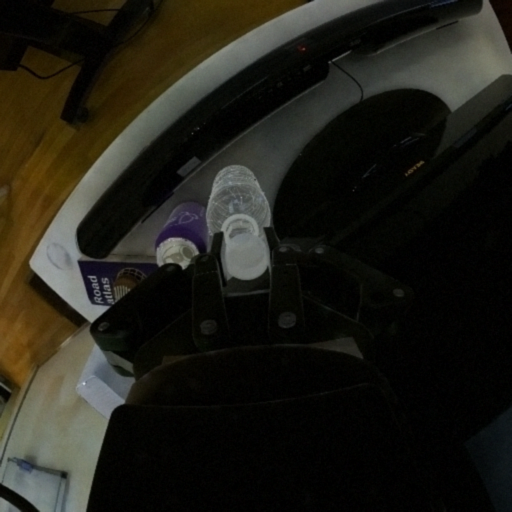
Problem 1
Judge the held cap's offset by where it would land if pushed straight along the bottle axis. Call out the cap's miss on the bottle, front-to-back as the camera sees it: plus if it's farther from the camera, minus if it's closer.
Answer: -3.4 mm
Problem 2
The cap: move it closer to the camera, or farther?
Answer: Farther
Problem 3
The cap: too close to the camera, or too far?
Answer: Too close
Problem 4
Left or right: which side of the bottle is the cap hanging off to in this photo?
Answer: right
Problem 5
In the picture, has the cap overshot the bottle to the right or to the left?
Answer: It has overshot to the right.
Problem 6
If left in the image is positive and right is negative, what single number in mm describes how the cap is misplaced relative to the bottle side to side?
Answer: -2.5 mm
